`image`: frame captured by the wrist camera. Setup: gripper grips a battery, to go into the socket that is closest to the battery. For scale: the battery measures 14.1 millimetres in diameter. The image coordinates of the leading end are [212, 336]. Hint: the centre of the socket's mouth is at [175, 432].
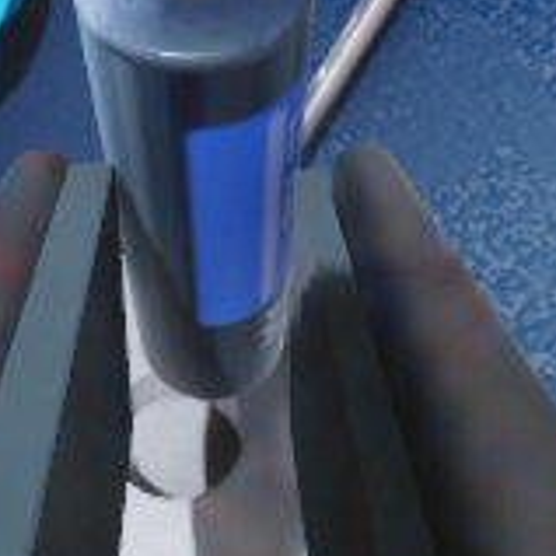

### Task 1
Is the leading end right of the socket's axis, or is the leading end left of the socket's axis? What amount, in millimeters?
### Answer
right, 5.4 mm
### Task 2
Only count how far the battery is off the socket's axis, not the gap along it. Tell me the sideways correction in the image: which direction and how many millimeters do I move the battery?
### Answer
Left, 5.4 mm
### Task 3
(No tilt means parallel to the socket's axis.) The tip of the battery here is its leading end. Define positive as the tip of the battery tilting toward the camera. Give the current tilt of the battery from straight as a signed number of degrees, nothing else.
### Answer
4.1
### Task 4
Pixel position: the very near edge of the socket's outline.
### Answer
[183, 498]
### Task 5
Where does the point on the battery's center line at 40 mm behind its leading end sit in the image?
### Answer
[197, 65]
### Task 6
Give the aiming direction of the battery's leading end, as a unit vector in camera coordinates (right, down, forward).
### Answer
[0.02, 0.40, 0.92]
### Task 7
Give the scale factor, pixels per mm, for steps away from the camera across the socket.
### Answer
7.5
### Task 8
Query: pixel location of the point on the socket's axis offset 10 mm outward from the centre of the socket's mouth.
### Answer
[170, 408]
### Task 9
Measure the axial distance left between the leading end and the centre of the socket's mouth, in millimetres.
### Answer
33.0 mm
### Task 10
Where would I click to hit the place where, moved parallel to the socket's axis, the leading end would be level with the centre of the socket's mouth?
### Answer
[218, 432]
